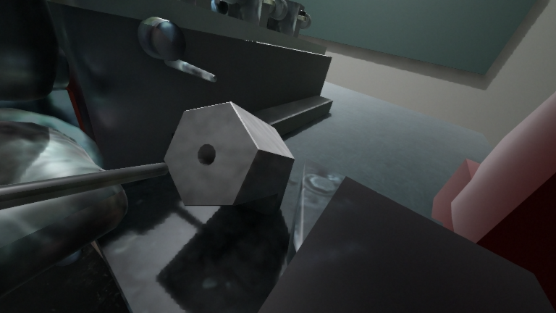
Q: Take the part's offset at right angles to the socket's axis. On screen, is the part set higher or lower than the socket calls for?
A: lower
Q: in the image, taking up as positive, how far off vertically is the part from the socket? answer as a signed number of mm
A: -6 mm
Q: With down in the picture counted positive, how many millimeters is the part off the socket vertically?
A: 6 mm
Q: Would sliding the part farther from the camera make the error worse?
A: Yes
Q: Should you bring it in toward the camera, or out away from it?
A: In toward the camera
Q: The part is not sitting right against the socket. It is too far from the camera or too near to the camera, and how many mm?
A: Too far from the camera, by 8 mm.
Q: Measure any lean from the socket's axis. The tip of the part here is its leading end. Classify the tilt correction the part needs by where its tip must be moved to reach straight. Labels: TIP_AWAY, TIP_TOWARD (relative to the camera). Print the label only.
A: TIP_TOWARD
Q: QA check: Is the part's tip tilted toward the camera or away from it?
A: The tip is tilted 4° away from the camera.
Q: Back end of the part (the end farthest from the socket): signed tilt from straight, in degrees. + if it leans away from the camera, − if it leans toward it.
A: -4°
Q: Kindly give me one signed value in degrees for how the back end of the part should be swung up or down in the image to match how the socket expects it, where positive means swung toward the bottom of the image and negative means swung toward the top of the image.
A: -10°
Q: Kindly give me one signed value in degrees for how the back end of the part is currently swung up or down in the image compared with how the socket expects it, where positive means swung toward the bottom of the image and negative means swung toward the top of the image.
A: +10°
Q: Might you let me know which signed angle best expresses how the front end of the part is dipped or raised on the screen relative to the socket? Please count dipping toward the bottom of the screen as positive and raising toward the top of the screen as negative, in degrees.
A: -10°
